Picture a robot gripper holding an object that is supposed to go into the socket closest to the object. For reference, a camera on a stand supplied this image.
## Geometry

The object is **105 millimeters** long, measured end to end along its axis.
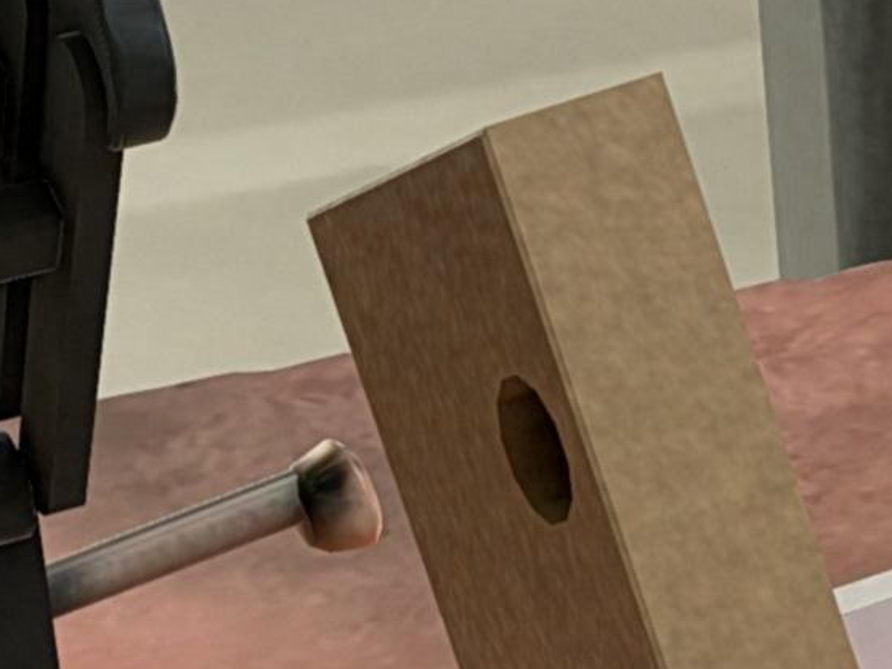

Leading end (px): (362, 488)
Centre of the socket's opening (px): (534, 450)
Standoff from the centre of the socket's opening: 1.78 cm
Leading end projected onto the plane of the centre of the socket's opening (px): (559, 420)
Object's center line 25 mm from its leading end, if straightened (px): (72, 588)
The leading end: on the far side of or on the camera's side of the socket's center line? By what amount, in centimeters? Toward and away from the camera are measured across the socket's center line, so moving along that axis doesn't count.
Camera's side, 0.75 cm
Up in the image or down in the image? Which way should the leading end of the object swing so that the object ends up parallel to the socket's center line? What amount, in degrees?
Down, 2.2 deg
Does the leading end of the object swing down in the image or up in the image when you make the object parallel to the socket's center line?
Down
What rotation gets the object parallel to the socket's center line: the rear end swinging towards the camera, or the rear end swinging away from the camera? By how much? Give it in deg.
Towards, 4.3 deg
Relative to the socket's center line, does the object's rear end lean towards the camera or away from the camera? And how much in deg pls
Away, 4.3 deg
